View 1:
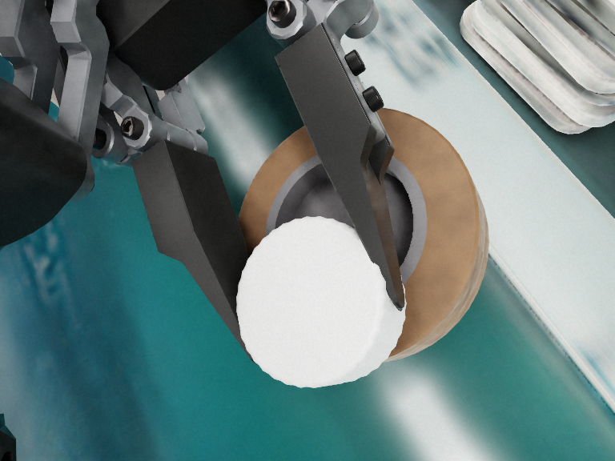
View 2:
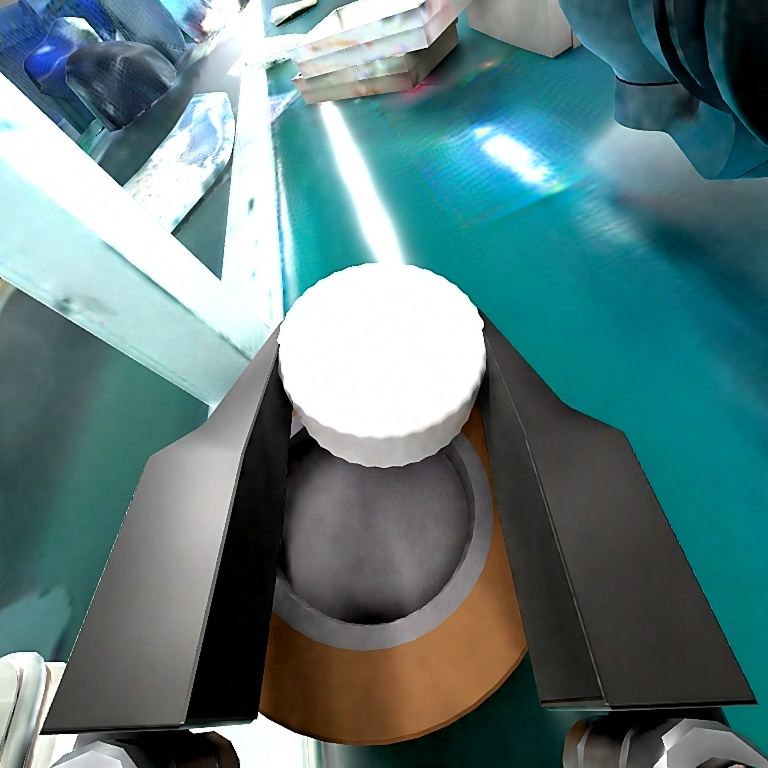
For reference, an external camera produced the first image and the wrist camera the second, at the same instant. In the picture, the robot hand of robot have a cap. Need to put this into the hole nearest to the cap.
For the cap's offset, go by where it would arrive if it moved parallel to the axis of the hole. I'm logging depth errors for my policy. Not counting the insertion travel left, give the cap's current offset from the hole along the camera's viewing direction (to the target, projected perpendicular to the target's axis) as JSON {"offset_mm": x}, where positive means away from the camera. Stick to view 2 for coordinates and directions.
{"offset_mm": 20.9}
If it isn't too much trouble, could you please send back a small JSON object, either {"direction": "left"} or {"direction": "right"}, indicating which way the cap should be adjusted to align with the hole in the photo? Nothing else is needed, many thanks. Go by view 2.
{"direction": "left"}
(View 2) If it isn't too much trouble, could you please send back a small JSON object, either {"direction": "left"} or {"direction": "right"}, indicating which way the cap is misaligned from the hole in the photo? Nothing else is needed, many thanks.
{"direction": "right"}
